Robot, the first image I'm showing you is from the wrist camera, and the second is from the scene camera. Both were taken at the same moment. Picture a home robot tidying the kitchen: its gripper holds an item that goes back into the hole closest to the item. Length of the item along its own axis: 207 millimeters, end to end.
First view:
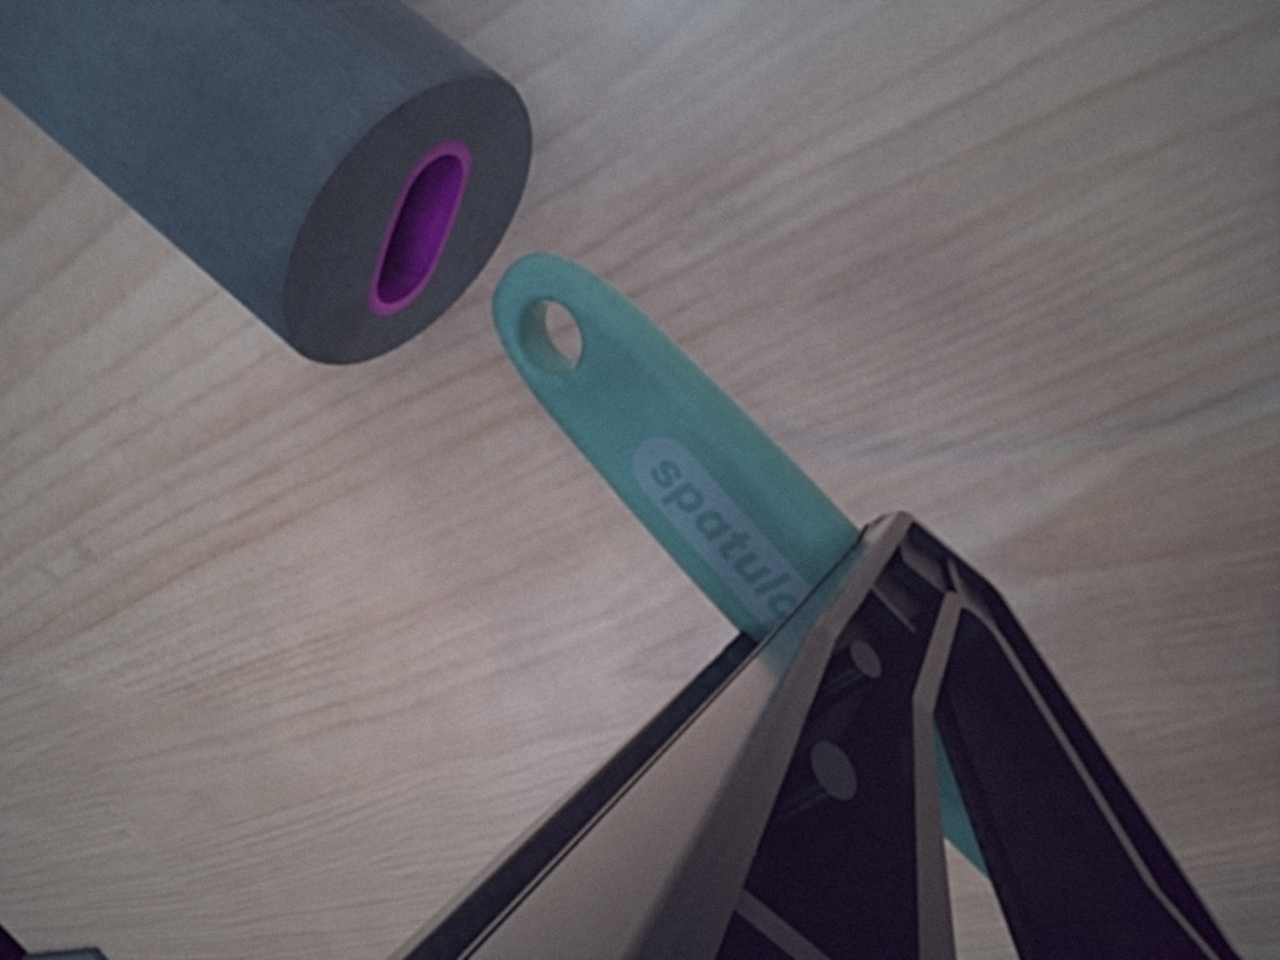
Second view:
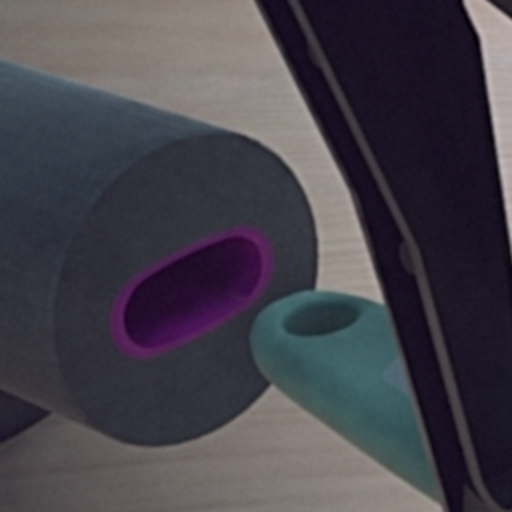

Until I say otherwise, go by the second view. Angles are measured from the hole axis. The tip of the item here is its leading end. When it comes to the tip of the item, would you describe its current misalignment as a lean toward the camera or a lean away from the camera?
Away
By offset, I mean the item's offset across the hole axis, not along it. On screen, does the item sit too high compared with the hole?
Yes
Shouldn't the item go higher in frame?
No
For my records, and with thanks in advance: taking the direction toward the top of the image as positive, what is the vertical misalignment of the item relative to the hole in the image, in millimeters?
+0.8 mm
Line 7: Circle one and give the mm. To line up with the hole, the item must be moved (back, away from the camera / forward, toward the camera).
Forward, toward the camera, 2.5 mm
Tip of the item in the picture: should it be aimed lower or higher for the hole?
lower
